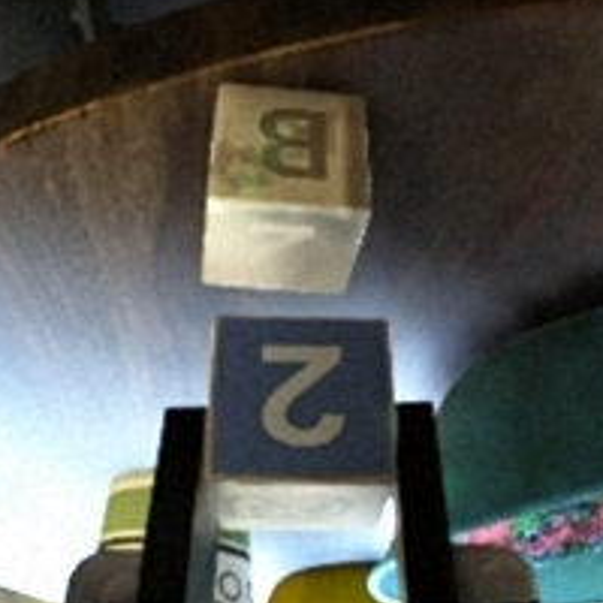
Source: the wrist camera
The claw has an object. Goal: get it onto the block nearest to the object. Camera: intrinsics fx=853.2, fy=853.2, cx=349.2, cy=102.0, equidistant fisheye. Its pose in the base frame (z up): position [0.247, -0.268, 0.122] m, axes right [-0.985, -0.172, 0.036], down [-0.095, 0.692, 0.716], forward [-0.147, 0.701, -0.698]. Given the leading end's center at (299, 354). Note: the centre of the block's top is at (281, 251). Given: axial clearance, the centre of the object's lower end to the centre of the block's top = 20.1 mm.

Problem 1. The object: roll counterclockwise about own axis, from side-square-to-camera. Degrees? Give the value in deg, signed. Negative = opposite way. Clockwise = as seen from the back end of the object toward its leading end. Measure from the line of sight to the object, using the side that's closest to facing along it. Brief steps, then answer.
Across its leading end, its midline runs from (216, 351) to (380, 354)
Square to the camera, that would run from (217, 353) to (380, 353)
So it's rolled about 2° clockwise
Final answer: -2
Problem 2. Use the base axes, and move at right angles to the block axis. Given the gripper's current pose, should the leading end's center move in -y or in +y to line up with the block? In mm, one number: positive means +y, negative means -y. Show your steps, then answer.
Move right ≈ -3.4 mm, along [-0.99, -0.11, 0.00]
Move away from the camera ≈ -3.7 mm, along [-0.11, 0.99, 0.00]
y: -3.4 × -0.11 + -3.7 × 0.99 = -3.3 mm
Final answer: -3.3
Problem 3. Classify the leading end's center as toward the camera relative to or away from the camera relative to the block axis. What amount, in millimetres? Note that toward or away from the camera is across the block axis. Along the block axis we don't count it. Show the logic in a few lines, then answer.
Leading end at (299, 354), block at (281, 251)
Gap along the axis ≈ 20.1 mm
Pushed straight on, it lands at (298, 262)
Its miss has a component of 10.7 px away from the camera
Scale that way ≈ 2.9 px/mm
Offset = 10.7 / 2.9 = 3.7 mm
Final answer: away, 3.7 mm
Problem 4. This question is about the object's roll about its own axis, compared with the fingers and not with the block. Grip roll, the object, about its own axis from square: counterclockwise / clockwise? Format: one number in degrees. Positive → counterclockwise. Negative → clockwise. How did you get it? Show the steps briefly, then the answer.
Across its leading end, its midline runs from (216, 351) to (380, 354)
Square in the fingers, that would run from (217, 356) to (381, 350)
So it's rolled about 7° clockwise
Final answer: -7
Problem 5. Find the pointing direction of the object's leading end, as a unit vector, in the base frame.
[0.00, -0.01, -1.00]
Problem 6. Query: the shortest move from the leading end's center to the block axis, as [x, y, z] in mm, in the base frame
[3.8, -3.3, 0.0]
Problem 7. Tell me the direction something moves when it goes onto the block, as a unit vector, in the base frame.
[0.00, 0.00, -1.00]
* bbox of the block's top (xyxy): [201, 197, 372, 296]
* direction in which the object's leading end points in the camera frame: [-0.03, -0.72, 0.69]
